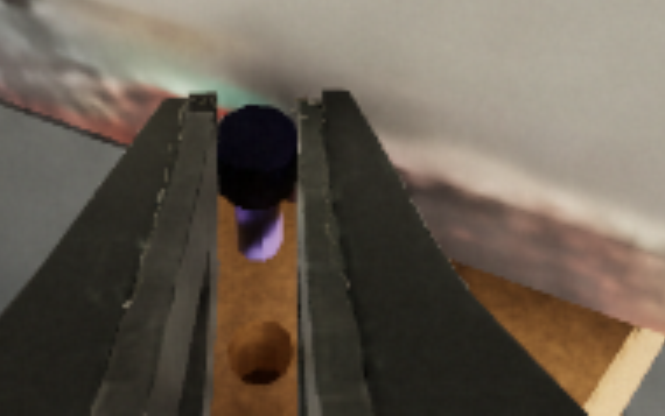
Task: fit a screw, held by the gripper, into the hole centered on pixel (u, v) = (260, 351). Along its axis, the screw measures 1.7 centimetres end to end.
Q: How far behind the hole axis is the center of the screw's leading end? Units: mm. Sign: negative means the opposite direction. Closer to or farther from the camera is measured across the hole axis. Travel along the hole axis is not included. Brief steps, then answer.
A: Leading end at x=258, y=242, hole at x=260, y=351
Gap along the axis ≈ 6.8 mm
Pushed straight in, it lands at x=260, y=278
Its miss has a component of 72.8 px away from the viewer
Scale that way ≈ 8.93 px/mm
Offset = 72.8 / 8.93 = 8.2 mm
=> 8.2
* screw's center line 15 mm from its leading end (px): x=256, y=149
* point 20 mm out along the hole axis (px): x=256, y=237
